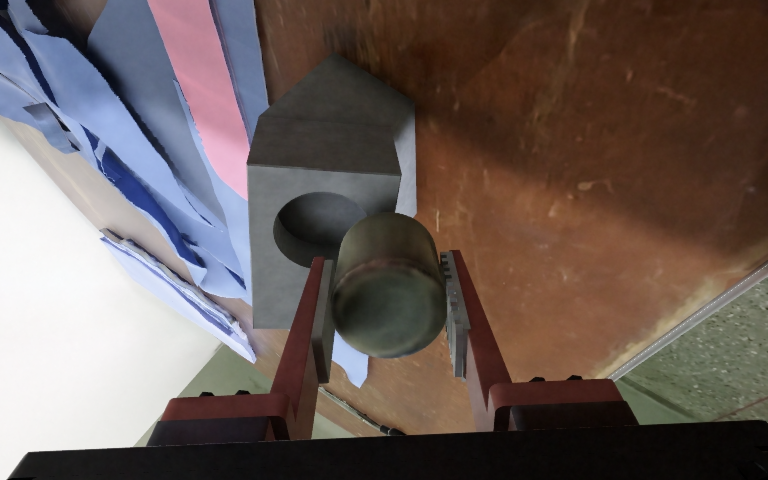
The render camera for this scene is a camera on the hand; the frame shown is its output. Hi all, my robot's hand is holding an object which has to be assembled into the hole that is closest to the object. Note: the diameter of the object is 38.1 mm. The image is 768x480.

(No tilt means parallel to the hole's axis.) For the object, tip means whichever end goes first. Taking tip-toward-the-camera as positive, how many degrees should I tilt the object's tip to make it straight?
13 degrees
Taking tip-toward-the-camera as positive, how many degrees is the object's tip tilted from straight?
-13 degrees
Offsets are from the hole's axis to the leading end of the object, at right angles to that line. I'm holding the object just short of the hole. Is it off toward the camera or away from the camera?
It's off away from the camera.
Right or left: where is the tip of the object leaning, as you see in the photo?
right
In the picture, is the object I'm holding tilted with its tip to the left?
No
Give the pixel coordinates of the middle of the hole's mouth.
[322, 233]
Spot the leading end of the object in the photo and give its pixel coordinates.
[388, 255]
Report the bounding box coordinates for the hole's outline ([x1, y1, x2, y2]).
[273, 191, 370, 269]
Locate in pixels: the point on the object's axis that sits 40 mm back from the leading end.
[389, 311]
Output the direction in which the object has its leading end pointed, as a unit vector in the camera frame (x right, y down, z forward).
[0.00, -0.42, 0.91]
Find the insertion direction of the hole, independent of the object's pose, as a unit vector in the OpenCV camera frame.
[-0.09, -0.61, 0.79]
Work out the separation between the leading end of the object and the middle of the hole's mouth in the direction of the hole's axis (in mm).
9 mm
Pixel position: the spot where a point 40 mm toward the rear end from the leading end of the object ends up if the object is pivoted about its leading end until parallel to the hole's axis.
[399, 332]
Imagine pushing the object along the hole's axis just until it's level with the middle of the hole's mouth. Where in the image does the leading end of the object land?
[385, 241]
